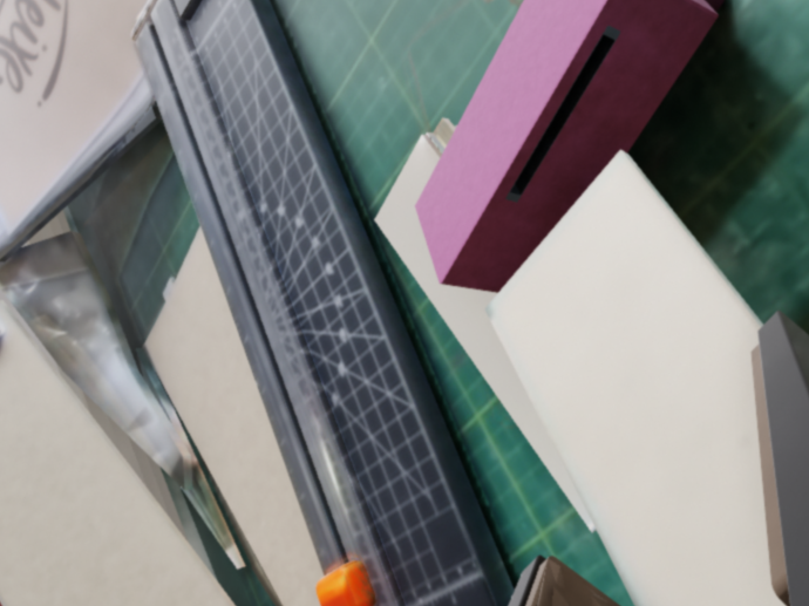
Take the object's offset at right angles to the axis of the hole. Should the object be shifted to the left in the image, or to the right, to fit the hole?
It should be shifted to the right.
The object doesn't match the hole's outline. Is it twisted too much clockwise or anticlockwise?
clockwise
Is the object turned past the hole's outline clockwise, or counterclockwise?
clockwise
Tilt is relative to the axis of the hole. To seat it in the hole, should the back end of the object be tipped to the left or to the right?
left
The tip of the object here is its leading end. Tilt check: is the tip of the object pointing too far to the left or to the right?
left
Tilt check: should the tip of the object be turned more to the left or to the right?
right
